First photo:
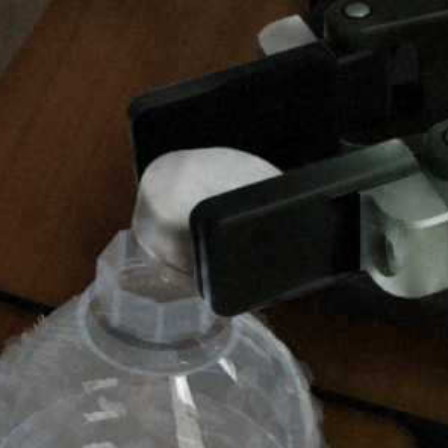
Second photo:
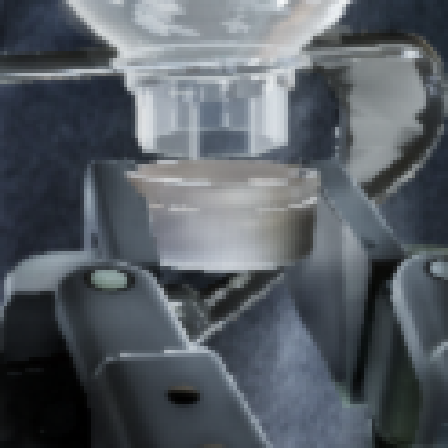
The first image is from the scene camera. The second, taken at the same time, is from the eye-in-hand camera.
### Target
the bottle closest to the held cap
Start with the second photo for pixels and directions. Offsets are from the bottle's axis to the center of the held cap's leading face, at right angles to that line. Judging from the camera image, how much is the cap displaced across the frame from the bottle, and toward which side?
2 mm toward the right
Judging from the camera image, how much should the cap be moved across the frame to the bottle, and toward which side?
2 mm toward the left
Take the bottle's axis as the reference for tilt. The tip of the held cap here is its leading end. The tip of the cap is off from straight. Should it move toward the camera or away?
toward
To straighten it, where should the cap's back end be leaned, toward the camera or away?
It should be leaned away from the camera.
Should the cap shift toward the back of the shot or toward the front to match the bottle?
Toward the back
